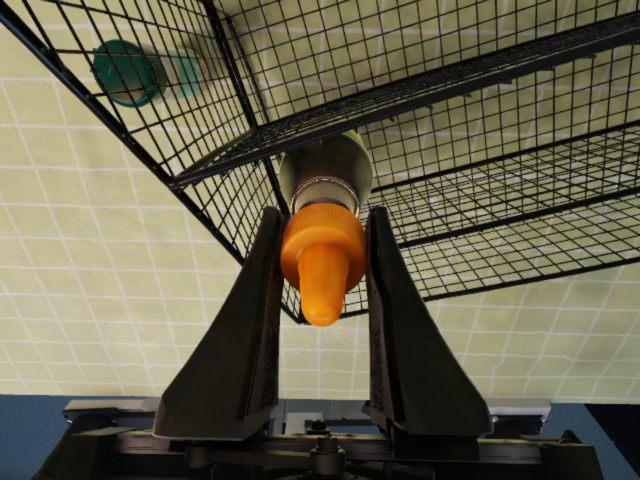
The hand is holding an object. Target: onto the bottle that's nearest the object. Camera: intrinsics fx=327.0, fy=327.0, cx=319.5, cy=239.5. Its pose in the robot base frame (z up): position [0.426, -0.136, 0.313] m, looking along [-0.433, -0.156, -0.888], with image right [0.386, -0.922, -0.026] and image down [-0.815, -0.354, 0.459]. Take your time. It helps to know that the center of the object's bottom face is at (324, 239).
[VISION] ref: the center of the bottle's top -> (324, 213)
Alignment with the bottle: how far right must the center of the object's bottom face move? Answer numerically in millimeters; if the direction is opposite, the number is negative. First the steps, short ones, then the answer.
Leading end at (324, 239), bottle at (324, 213)
Gap along the axis ≈ 22.0 mm
Pushed straight on, it lands at (325, 217)
Its miss has a component of 0.4 px right
Scale that way ≈ 2.24 px/mm
Offset = 0.4 / 2.24 = 0.2 mm
So: -0.2

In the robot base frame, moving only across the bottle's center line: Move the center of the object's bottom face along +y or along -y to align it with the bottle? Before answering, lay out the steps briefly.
Move right ≈ -0.2 mm, along [0.37, -0.93, 0.00]
Move farther from the camera ≈ -1.9 mm, along [-0.93, -0.37, 0.00]
y: -0.2 × -0.93 + -1.9 × -0.37 = 0.9 mm
So: +y

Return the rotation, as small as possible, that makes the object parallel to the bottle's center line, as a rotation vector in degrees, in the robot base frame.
[0, 1, 0]

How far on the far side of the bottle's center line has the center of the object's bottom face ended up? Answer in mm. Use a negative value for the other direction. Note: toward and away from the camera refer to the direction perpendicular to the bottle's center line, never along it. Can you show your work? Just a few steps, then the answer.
Leading end at (324, 239), bottle at (324, 213)
Gap along the axis ≈ 22.0 mm
Pushed straight on, it lands at (325, 217)
Its miss has a component of 4.0 px farther from the camera
Scale that way ≈ 2.06 px/mm
Offset = 4.0 / 2.06 = 1.9 mm
So: 1.9

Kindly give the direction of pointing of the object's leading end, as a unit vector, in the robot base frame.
[0.02, 0.01, -1.00]

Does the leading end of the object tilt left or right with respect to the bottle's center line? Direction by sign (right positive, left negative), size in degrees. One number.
0

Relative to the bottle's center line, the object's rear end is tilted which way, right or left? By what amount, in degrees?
0°

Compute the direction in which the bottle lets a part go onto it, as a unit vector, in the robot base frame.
[0.00, 0.00, -1.00]
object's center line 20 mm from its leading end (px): (323, 268)
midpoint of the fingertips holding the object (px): (324, 219)
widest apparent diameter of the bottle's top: 58 px
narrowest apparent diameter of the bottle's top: 53 px
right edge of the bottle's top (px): (354, 214)
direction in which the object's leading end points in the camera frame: [0.03, -0.48, 0.88]
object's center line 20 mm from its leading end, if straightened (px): (323, 267)
